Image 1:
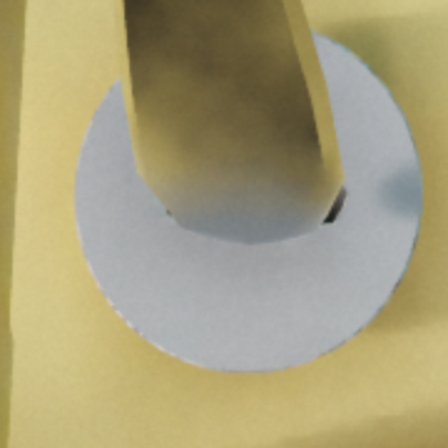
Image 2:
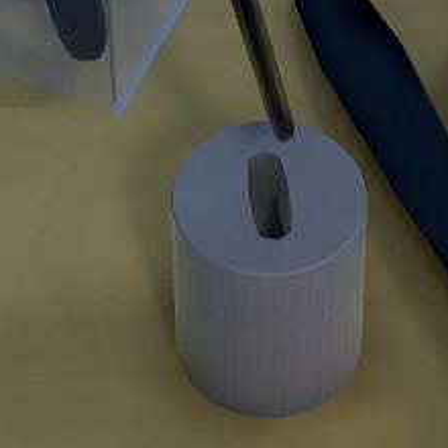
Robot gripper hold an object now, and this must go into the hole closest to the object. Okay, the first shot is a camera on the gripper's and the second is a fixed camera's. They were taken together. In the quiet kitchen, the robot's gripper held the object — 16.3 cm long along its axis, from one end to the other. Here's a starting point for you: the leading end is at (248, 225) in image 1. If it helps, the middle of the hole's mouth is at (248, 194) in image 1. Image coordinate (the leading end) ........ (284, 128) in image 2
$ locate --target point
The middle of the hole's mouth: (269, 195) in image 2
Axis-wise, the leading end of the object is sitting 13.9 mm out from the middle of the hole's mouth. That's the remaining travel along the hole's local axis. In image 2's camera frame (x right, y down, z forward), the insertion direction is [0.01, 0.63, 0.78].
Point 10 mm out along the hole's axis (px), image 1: (244, 195)
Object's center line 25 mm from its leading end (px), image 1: (245, 161)
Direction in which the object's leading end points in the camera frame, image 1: [-0.02, 0.34, 0.94]
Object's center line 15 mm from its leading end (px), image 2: (263, 59)
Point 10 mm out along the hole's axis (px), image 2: (269, 150)
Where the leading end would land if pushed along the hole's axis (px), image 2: (283, 191)
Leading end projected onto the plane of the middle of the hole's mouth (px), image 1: (252, 221)

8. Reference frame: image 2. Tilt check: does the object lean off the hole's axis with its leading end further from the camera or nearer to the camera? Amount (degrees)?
1° further

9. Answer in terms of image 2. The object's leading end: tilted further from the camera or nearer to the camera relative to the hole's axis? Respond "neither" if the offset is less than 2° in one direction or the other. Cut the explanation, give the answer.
neither

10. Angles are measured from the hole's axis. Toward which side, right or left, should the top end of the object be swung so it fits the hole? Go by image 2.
right

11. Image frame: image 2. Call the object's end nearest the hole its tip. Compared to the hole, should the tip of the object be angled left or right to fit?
Left.

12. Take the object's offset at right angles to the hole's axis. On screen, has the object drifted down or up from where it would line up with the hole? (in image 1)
Down
